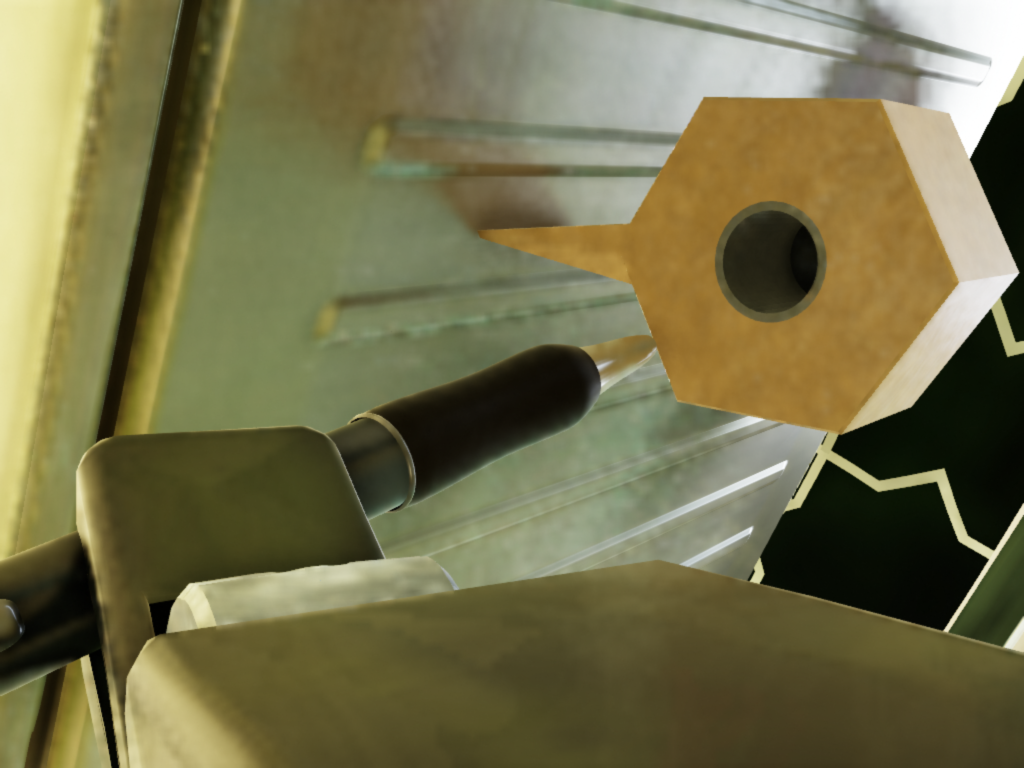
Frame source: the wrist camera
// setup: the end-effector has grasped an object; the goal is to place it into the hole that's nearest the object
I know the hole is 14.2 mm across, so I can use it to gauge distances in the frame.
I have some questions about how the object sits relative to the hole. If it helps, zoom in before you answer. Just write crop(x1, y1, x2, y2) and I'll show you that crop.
crop(410, 90, 880, 560)
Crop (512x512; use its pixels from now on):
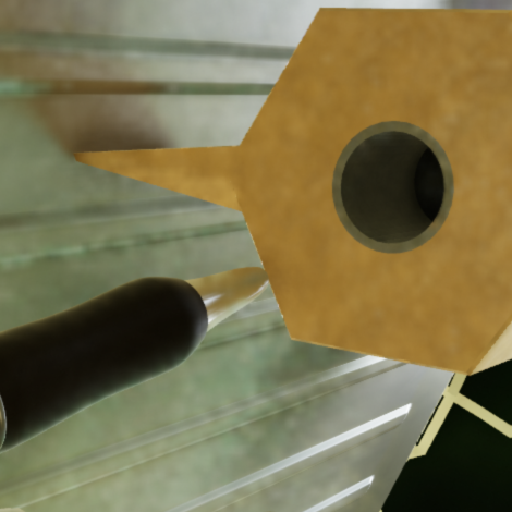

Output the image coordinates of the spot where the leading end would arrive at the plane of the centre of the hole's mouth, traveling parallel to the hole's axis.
(327,266)

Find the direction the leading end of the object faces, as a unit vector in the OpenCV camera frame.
[0.66, -0.28, 0.70]

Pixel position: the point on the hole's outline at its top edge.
(384,131)

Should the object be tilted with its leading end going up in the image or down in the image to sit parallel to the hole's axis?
down

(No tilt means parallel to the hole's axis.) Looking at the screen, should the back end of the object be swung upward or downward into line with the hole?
upward

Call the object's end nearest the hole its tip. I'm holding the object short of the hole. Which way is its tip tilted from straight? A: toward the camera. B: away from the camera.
A

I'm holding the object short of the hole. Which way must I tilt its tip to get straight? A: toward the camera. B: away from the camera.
B

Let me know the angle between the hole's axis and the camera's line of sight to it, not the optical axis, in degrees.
25.8°

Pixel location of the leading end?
(260,278)

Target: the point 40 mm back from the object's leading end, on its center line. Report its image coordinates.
(27,379)

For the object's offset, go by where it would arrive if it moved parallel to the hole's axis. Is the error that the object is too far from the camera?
Yes

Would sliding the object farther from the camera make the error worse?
Yes

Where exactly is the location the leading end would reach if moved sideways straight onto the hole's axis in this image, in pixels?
(326,193)

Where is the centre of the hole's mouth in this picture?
(390,187)
